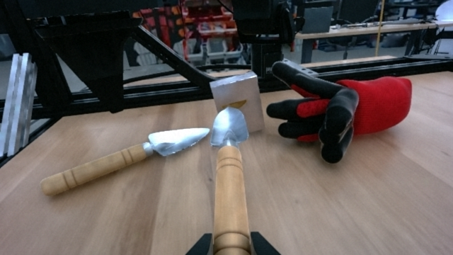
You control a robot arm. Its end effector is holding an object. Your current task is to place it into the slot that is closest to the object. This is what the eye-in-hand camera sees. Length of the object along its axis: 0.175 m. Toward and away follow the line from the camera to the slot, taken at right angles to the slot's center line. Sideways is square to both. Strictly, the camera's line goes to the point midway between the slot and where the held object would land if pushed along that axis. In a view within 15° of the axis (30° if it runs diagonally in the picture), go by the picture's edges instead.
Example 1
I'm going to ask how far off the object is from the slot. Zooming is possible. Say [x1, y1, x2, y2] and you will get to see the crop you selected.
[180, 60, 280, 160]
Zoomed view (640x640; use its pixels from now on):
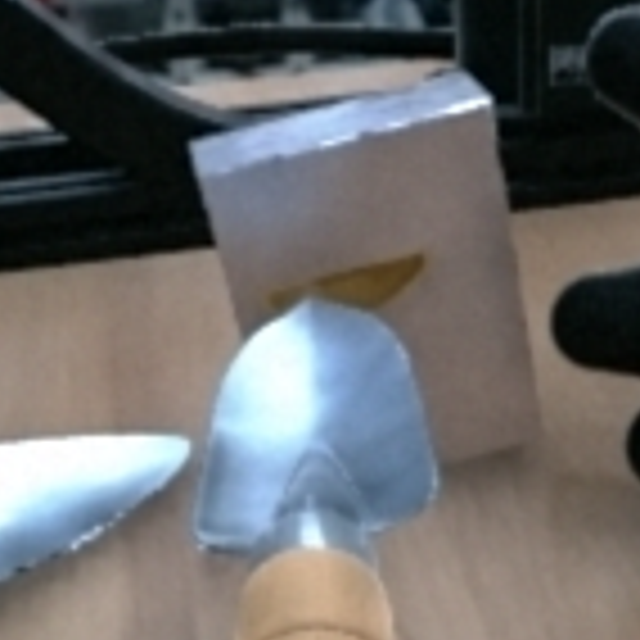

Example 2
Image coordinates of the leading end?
[310, 299]

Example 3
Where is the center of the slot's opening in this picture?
[350, 294]

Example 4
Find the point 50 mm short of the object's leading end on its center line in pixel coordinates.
[315, 463]

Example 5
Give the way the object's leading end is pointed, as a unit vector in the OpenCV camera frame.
[0.00, -0.51, 0.86]

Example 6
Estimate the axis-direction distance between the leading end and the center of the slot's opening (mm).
17.9 mm

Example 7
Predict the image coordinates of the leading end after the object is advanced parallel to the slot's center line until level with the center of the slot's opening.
[296, 261]

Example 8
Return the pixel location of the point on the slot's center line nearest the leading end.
[368, 334]

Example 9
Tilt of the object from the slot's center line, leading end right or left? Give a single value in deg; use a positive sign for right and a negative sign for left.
8

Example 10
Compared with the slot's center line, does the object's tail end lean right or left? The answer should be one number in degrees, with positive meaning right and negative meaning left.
-8

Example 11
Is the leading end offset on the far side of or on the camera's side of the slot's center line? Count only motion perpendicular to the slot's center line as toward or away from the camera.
Camera's side

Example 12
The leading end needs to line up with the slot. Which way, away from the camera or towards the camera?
Away
